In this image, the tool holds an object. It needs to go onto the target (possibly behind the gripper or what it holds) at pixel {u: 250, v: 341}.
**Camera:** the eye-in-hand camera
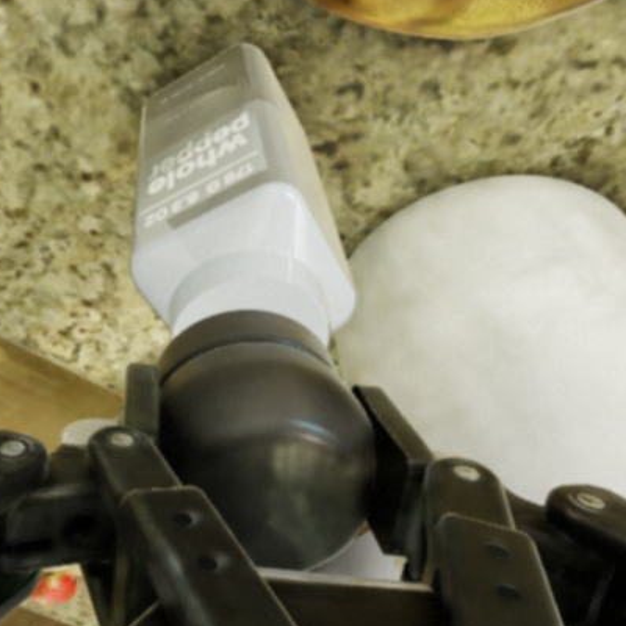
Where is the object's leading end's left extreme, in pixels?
(151, 399)

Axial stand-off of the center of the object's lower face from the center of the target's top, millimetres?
11.1 mm

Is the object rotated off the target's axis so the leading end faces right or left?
Left

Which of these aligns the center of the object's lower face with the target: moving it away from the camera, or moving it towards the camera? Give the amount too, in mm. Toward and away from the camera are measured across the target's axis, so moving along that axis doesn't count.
Towards, 5.7 mm

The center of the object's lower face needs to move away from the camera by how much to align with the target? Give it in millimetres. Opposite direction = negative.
-5.7

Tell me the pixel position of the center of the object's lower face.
(242, 388)

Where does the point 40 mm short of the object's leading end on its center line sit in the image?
(263, 502)

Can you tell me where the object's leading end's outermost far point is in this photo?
(251, 458)

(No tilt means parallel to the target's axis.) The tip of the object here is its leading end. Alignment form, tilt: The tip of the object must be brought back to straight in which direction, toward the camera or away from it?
The tip must be brought back 9.4° toward the camera.

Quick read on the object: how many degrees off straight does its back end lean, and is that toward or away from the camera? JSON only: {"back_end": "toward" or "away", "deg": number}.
{"back_end": "toward", "deg": 9.4}
